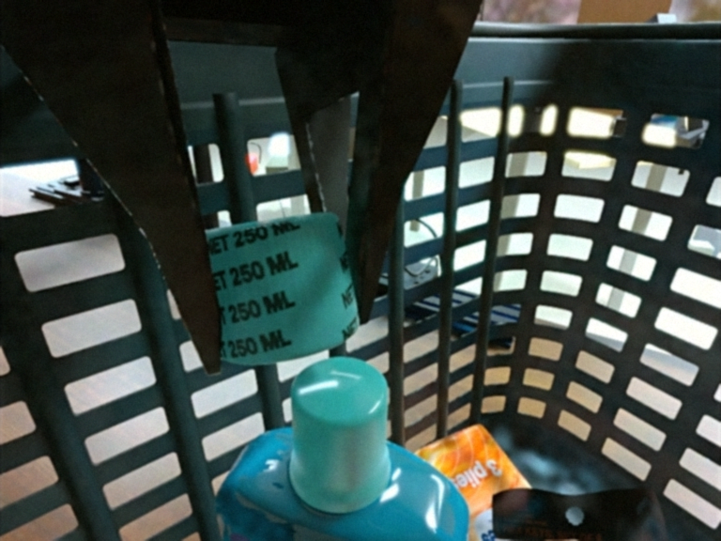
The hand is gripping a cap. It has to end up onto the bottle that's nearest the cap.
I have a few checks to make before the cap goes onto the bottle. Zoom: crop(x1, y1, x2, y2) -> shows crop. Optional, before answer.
crop(100, 140, 440, 480)
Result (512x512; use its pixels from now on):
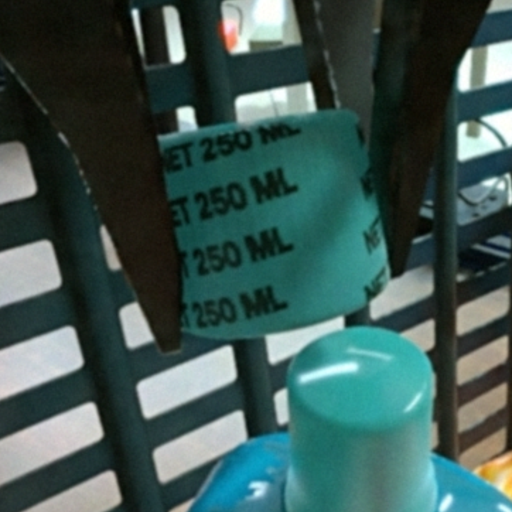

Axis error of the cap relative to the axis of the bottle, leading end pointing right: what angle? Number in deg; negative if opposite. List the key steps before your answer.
Leading end at [286, 301]
20 mm back along its center line: [263, 176]
If it were straight, that would be at [277, 187]
The difference has a component of 16.4 px left
At about 6.89 px/mm, that's 16.4 / 6.89 = 2.4 mm
Its top leans asin(2.4 / 20) = 7° that way, so its leading end points right
Final answer: +7

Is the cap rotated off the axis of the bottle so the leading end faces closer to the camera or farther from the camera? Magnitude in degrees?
19° closer

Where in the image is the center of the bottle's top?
[359, 369]

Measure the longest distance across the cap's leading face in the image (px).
217

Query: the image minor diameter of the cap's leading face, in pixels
64

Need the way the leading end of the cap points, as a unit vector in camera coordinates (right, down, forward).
[0.14, 0.98, 0.17]

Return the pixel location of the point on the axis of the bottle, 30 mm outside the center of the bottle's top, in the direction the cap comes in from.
[357, 209]

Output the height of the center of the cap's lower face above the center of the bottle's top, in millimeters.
13.1

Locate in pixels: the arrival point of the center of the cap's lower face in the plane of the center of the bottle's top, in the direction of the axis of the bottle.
[291, 365]
